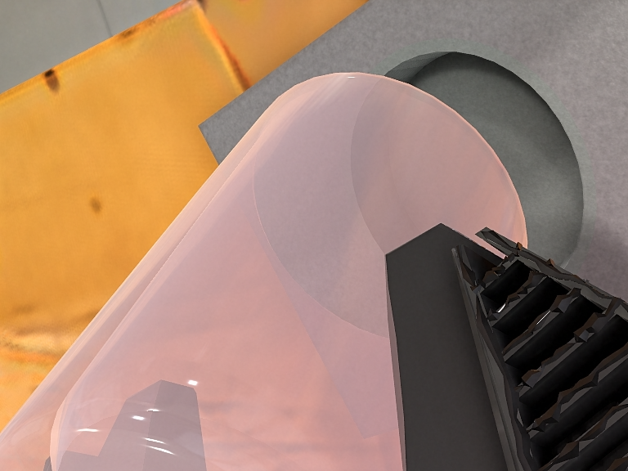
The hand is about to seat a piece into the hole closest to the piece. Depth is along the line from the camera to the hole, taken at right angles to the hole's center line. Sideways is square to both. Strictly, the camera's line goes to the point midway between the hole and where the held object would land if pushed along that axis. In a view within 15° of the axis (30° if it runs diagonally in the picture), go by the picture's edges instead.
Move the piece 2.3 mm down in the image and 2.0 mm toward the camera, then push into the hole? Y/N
No. Swing the piece's rear end 16.5° up in the image and 2.0° away from the camera, pivoting on its leading end. Then make that move, and push it straight in.
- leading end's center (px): (381, 219)
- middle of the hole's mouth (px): (458, 184)
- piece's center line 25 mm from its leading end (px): (351, 282)
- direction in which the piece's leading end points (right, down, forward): [0.29, -0.47, 0.83]
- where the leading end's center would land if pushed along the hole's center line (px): (447, 180)
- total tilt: 16.7°
